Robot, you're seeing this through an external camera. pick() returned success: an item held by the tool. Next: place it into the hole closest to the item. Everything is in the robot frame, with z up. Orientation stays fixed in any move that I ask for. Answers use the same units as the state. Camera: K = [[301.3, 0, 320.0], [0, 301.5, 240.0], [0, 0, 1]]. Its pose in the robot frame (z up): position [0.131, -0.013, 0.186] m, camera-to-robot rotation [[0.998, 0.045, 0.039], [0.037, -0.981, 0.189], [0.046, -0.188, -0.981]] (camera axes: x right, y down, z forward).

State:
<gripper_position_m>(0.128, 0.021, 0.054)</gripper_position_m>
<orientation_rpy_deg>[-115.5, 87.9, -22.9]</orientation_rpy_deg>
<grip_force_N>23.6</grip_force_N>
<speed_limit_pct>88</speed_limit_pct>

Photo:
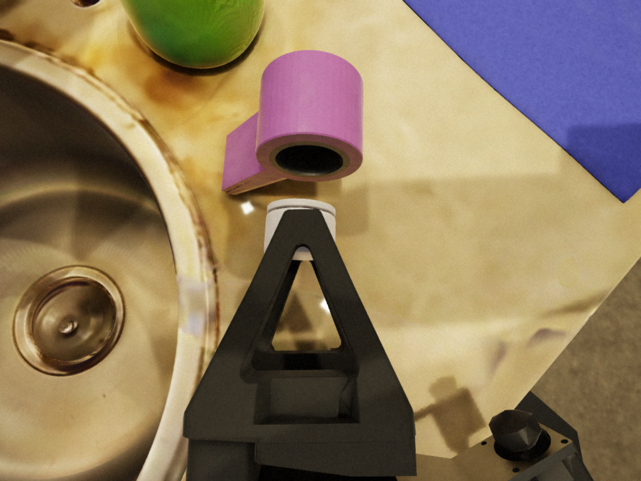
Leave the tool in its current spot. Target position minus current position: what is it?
(0.000, 0.000, 0.000)
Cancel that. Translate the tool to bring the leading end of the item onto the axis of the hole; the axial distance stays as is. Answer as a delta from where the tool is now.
(0.003, 0.000, -0.001)
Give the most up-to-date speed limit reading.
88%
